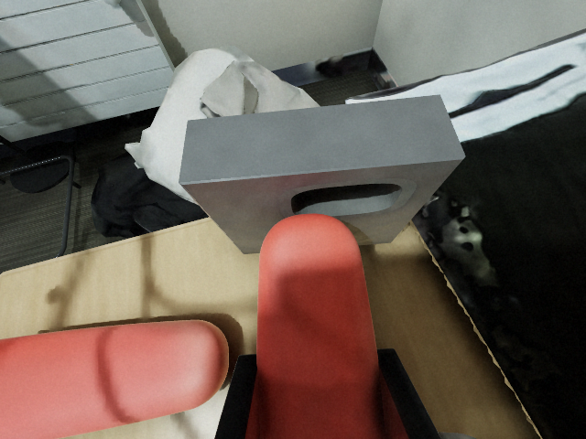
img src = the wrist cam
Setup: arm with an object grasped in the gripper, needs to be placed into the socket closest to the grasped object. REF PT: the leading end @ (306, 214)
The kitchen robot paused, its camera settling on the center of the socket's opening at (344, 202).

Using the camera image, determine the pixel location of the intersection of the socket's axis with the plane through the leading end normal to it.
(345, 211)
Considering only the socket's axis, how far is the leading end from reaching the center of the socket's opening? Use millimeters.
3.8 mm
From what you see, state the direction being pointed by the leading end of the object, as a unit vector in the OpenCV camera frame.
[-0.06, -0.99, 0.11]
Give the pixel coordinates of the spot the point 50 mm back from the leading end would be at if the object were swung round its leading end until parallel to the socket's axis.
(321, 379)
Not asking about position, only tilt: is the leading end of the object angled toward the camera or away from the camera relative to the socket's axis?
Toward
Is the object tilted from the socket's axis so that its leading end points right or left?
Right
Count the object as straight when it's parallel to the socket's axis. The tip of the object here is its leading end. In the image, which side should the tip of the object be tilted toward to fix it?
Left
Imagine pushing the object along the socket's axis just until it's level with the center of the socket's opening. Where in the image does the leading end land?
(305, 205)
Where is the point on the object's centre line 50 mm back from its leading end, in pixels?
(316, 363)
